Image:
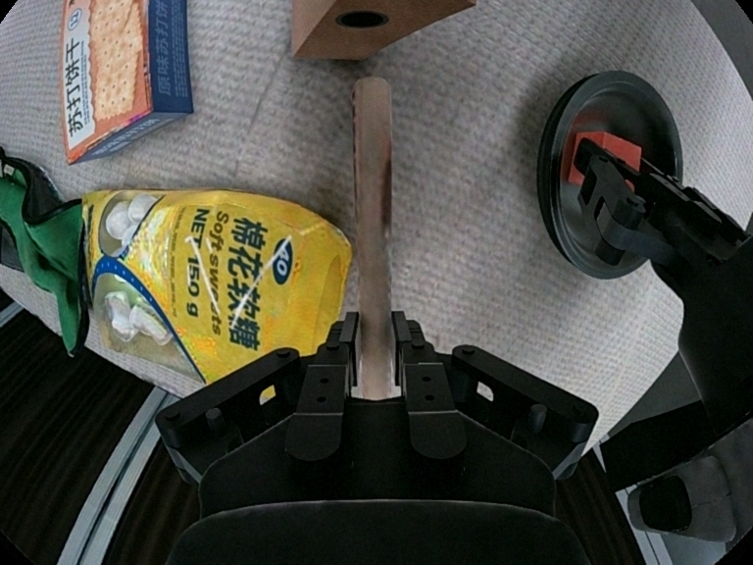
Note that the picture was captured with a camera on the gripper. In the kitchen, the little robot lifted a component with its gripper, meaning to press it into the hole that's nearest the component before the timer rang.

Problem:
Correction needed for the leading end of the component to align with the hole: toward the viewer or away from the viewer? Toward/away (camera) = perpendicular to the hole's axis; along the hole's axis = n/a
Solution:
toward

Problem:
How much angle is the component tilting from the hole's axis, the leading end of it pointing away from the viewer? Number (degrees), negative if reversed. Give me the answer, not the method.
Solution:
+4.8

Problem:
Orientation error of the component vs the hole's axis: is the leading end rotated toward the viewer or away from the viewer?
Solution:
away

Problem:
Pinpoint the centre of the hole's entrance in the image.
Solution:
(362, 20)

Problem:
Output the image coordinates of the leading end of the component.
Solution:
(371, 80)

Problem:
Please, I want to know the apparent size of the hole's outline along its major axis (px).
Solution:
43

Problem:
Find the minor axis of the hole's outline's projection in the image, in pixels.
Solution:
14

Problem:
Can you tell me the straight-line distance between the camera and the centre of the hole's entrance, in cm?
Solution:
14.4 cm

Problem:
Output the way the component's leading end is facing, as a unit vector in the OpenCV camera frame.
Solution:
[-0.01, -0.93, -0.36]

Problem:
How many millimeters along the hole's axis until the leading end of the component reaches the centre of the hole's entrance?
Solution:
26 mm

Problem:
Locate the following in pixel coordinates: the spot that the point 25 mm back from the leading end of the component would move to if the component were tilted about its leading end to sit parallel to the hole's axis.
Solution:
(371, 135)

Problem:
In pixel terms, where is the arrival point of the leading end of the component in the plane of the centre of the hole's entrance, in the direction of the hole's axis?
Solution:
(370, 26)
